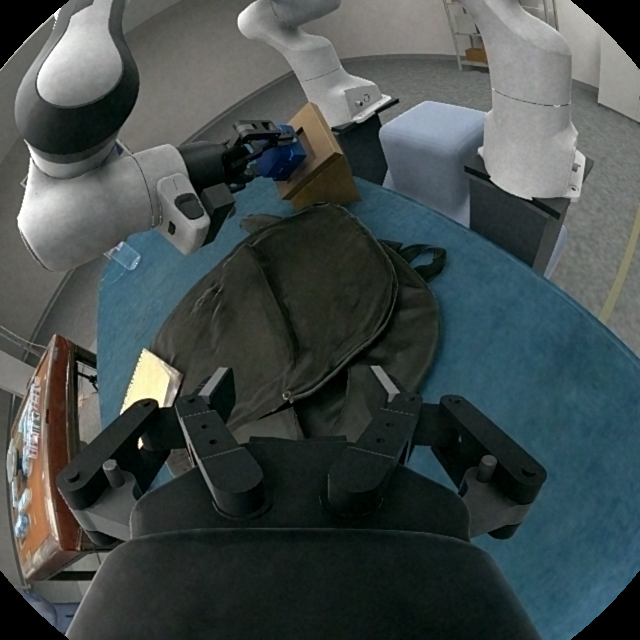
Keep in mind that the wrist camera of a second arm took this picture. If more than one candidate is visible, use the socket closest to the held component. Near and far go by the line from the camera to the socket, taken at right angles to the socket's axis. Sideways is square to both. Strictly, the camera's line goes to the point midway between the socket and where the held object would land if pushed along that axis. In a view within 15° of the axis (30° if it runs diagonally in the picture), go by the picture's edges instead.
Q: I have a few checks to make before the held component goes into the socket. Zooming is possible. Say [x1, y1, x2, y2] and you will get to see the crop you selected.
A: [240, 100, 350, 210]
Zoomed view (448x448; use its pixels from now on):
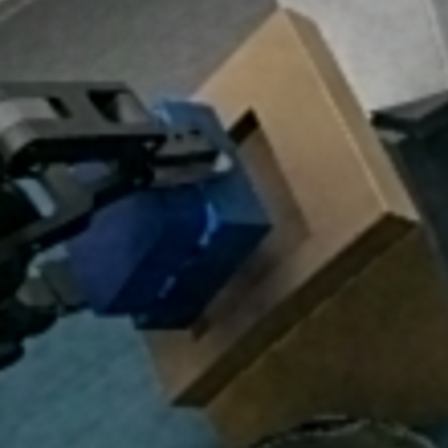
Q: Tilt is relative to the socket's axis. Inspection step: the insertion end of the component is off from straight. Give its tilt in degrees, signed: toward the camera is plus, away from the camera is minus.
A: 3.0°
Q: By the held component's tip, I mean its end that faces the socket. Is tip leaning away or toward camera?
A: toward
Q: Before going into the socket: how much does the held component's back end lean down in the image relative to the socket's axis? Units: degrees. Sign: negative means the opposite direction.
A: 8.5
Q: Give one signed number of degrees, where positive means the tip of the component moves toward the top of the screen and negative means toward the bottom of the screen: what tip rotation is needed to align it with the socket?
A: -8.5
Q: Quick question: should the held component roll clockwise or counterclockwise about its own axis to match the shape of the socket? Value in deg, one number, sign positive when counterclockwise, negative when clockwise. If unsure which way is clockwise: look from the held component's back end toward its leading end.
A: -0.2
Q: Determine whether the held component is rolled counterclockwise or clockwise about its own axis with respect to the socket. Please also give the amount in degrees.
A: 0.2° counterclockwise
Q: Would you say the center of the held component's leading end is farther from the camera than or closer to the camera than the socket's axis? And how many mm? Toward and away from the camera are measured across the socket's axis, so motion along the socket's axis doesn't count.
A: Can't tell exactly from this view: probably between 7 mm closer and 3 mm farther. A closer look or another angle would help.
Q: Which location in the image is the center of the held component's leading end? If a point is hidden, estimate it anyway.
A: [200, 217]
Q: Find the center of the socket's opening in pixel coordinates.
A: [222, 223]
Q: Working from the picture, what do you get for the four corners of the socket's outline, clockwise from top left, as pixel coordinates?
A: [251, 105], [312, 235], [195, 343], [146, 214]
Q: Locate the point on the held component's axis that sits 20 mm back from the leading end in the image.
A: [154, 215]
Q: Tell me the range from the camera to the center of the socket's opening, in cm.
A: 45.3 cm
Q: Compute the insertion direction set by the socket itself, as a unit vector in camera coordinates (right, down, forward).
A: [0.67, -0.21, 0.71]
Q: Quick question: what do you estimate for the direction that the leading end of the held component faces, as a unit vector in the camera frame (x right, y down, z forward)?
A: [0.74, -0.30, 0.60]
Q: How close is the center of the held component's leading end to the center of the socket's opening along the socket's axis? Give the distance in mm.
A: 11 mm
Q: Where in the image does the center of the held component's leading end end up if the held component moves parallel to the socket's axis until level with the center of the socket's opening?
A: [222, 223]
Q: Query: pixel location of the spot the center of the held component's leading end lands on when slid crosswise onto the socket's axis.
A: [200, 217]
